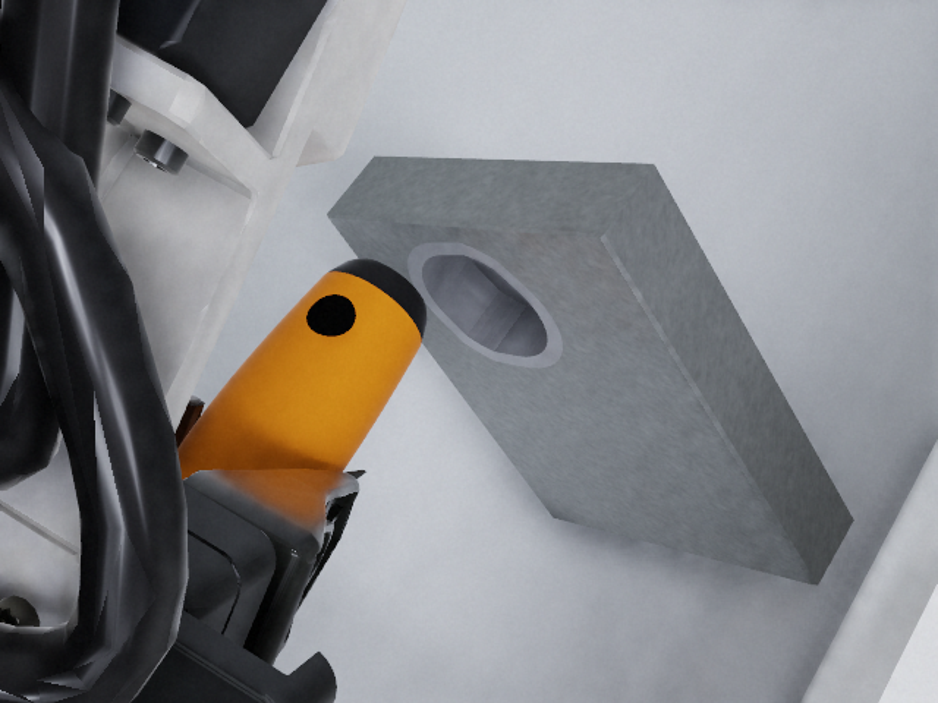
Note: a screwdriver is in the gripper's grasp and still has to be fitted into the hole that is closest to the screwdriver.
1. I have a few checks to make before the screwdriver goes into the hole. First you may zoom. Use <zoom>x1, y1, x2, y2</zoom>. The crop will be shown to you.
<zoom>170, 0, 650, 480</zoom>
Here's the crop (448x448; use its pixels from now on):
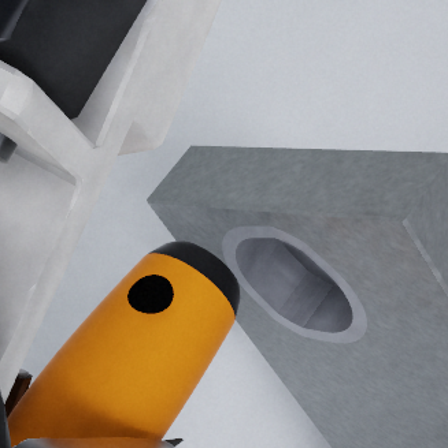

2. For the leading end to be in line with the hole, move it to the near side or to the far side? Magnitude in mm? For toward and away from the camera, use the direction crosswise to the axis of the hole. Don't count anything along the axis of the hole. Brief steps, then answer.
Leading end at (204, 268), hole at (293, 286)
Gap along the axis ≈ 10.9 mm
Pushed straight in, it lands at (234, 230)
Its miss has a component of 9.6 px to the near side
Scale that way ≈ 2.13 px/mm
Offset = 9.6 / 2.13 = 4.5 mm
So: Far side, 4.5 mm

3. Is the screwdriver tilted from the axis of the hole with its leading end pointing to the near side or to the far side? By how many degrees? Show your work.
If it were straight, the screwdriver would be seen about 66° from end-on
It's seen about 65° from end-on
Its tail end leans 66 - 65 = 1° to the near side, so its leading end points to the far side
So: Far side, 1°

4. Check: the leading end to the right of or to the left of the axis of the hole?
Left
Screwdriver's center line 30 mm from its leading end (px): (119, 382)
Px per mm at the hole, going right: 4.8
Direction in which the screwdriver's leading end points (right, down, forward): [0.52, -0.75, 0.41]
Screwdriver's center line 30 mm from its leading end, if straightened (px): (117, 381)
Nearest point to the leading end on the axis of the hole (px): (264, 325)
